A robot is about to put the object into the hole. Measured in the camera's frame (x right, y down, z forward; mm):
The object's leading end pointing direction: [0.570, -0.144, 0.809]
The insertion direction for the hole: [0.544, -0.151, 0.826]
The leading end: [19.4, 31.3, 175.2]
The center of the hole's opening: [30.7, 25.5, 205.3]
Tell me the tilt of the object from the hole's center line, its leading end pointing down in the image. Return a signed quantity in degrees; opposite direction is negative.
0
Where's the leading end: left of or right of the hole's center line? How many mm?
7.2 mm right
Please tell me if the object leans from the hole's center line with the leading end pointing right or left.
Right
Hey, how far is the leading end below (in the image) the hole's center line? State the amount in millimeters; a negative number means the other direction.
0.3
